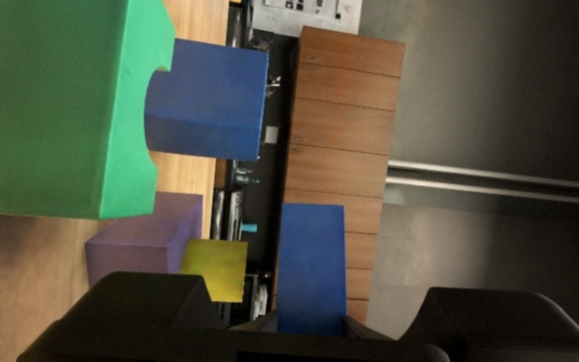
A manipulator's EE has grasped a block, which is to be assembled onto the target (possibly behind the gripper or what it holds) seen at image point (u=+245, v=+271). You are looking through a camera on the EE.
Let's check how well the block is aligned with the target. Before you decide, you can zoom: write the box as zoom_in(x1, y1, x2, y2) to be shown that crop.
zoom_in(200, 150, 410, 360)
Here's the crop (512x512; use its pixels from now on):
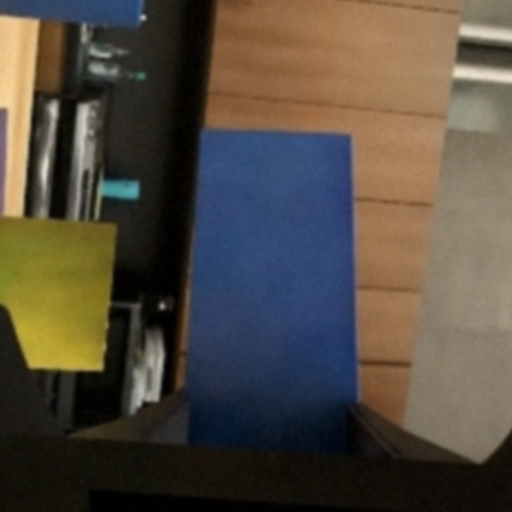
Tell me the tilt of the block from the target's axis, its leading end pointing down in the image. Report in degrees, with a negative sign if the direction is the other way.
0.3
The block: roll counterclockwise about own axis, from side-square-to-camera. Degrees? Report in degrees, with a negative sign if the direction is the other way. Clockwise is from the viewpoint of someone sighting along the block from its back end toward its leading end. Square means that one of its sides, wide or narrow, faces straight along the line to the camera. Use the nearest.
-1.9
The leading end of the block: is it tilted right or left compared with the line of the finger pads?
left
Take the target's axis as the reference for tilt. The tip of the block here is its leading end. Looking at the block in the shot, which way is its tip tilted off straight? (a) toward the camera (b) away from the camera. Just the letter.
b
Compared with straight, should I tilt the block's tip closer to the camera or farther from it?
Closer to the camera.
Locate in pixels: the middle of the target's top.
(110, 294)
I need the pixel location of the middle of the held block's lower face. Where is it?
(204, 298)
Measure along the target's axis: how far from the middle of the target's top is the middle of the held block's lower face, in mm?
25 mm
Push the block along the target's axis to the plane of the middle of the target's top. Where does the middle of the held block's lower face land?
(110, 293)
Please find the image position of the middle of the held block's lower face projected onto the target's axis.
(202, 299)
